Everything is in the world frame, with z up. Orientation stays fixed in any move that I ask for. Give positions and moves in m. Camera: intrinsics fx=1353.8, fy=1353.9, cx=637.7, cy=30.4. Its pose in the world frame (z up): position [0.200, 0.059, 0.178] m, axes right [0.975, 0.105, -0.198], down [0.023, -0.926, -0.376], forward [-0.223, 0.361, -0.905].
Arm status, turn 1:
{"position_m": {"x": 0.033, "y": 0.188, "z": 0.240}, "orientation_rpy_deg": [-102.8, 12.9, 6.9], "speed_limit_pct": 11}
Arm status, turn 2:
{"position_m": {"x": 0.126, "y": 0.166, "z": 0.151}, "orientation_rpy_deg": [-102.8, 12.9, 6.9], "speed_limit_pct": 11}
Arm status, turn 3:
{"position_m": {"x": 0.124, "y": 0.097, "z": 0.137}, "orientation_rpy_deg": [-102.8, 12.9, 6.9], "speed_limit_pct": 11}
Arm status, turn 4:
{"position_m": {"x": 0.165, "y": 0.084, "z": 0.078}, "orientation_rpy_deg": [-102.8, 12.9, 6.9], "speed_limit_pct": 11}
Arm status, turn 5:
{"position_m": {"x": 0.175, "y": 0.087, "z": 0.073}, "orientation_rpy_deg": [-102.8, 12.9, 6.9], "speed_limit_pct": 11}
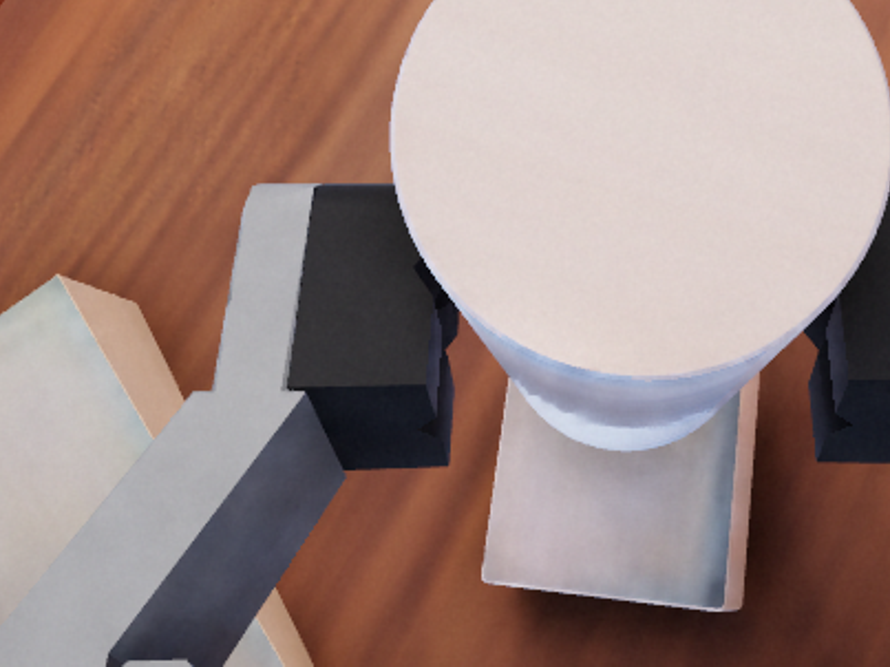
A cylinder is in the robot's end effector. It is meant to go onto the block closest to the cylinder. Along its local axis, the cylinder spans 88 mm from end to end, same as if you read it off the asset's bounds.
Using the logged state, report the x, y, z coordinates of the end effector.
{"x": 0.175, "y": 0.087, "z": 0.073}
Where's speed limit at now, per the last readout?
11%
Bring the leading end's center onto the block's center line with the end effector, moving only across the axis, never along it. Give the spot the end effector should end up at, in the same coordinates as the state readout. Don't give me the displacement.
{"x": 0.175, "y": 0.086, "z": 0.073}
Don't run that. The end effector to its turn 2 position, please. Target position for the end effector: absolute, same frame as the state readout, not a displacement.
{"x": 0.126, "y": 0.166, "z": 0.151}
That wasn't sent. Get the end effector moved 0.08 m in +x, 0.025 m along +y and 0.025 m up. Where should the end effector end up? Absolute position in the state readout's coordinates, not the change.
{"x": 0.255, "y": 0.112, "z": 0.098}
